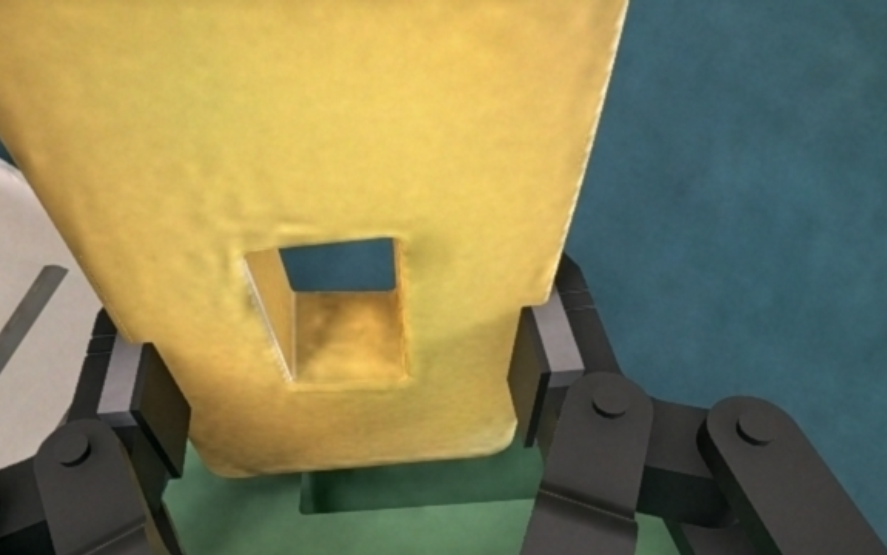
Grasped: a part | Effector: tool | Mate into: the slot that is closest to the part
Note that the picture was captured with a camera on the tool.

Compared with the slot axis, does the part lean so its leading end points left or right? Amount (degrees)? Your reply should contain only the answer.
0 deg
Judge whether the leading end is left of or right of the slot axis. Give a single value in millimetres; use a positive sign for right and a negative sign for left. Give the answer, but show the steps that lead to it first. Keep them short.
Leading end at [358, 425], slot at [448, 464]
Gap along the axis ≈ 14.5 mm
Pushed straight in, it lands at [362, 470]
Its miss has a component of 86.4 px left
Scale that way ≈ 3.8 px/mm
Offset = 86.4 / 3.8 = 22.7 mm
=> -22.7
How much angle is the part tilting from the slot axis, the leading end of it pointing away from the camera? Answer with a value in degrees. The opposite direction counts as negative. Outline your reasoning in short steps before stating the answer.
If it were straight, the part would be seen about 55° from end-on
It's seen about 29° from end-on
Its tail end leans 55 - 29 = 26° towards the camera, so its leading end points away from the camera
=> 26
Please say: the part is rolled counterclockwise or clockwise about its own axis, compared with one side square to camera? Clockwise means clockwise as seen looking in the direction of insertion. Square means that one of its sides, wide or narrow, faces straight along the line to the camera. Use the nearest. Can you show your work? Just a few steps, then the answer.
Across its leading end, its midline runs from [231, 436] to [487, 413]
Square to the camera, that would run from [230, 446] to [485, 404]
So it's rolled about 5° clockwise
=> Clockwise
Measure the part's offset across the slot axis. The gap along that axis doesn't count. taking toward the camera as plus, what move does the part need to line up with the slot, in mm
-1.4 mm
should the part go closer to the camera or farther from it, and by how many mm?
farther from the camera, 1.4 mm
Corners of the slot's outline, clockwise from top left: [304, 440], [576, 421], [617, 492], [298, 515]
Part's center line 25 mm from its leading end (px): [349, 369]
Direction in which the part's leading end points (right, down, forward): [0.07, 0.56, 0.83]
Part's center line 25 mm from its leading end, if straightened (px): [351, 337]
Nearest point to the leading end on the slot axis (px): [448, 419]
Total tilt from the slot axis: 26 deg
